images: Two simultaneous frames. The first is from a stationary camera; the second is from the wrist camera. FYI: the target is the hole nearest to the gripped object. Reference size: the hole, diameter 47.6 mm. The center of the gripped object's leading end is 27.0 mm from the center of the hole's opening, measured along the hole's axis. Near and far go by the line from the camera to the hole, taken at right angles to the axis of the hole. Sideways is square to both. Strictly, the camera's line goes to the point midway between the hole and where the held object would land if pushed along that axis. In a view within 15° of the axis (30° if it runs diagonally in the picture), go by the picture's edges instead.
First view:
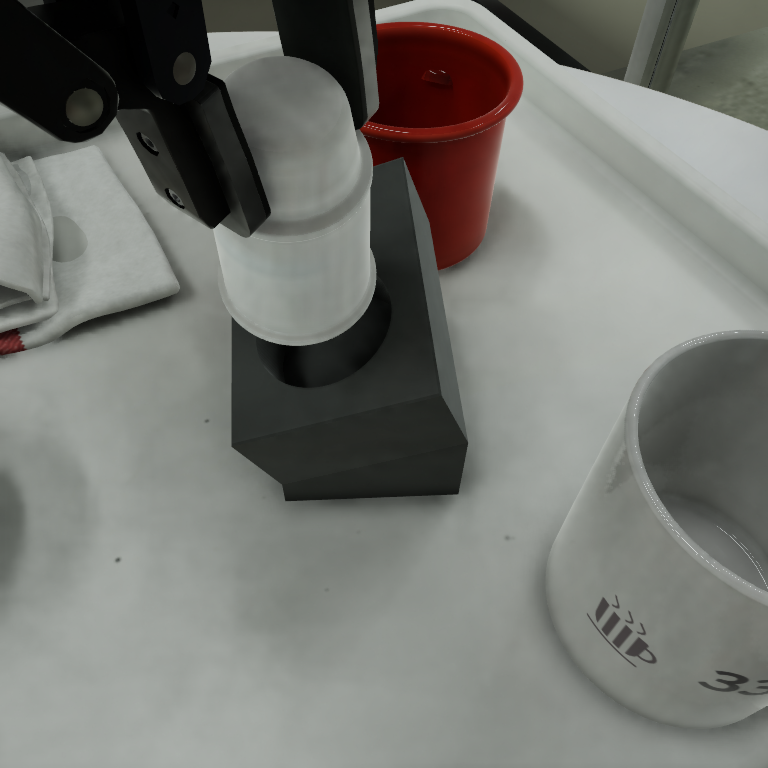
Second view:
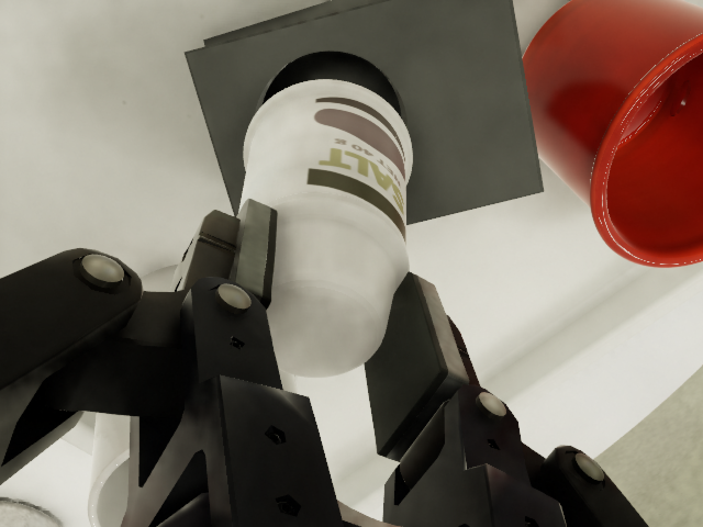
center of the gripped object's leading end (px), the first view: [298, 275]
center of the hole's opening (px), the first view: [322, 322]
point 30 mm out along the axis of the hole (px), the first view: [282, 269]
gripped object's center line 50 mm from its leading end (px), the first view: [286, 162]
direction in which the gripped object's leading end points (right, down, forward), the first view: [-0.06, 0.38, 0.92]
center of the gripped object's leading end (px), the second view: [328, 157]
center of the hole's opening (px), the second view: [330, 131]
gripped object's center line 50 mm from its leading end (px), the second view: [318, 275]
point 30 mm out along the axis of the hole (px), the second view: [330, 145]
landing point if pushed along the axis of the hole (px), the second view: [329, 143]
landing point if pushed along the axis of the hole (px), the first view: [332, 323]
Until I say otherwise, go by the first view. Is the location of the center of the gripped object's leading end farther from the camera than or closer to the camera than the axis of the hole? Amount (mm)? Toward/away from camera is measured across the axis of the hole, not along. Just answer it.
closer, 2.7 mm
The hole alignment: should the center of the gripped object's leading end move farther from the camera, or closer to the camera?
farther
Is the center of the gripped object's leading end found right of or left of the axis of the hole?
right
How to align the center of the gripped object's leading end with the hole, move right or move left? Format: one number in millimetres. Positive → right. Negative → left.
-2.4
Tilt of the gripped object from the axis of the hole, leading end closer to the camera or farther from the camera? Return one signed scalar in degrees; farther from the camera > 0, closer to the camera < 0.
16
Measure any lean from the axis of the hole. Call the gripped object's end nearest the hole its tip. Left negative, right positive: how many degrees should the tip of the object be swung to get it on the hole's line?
15°
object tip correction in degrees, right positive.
15
